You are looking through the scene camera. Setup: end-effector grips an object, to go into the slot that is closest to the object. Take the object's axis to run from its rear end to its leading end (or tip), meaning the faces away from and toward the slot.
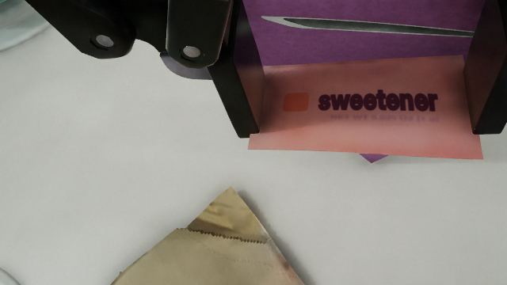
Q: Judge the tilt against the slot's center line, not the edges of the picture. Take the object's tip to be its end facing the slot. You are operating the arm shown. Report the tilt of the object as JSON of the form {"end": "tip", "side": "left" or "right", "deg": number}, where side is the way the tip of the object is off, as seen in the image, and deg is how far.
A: {"end": "tip", "side": "left", "deg": 9}
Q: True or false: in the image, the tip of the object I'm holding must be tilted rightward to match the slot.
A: True
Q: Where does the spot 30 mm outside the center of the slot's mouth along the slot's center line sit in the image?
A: (365, 105)
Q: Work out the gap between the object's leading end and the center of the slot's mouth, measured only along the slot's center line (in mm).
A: 15.0 mm
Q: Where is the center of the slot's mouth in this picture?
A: (378, 26)
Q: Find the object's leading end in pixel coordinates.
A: (358, 59)
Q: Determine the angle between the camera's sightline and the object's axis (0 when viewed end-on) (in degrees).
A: 51°
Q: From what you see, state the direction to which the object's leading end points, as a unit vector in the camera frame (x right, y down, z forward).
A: [0.10, -0.88, 0.47]
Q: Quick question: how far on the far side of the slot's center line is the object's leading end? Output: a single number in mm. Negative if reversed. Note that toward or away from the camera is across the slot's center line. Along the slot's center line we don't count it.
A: -1.9
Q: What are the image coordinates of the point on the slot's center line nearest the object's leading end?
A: (372, 64)
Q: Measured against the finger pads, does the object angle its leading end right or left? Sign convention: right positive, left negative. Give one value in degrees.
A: 0
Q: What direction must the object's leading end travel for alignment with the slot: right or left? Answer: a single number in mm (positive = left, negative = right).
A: -4.3
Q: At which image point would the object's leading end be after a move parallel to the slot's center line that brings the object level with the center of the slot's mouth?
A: (365, 21)
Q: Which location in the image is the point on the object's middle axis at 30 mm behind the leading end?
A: (360, 143)
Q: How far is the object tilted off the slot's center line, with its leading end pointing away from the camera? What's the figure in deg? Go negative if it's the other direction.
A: 4
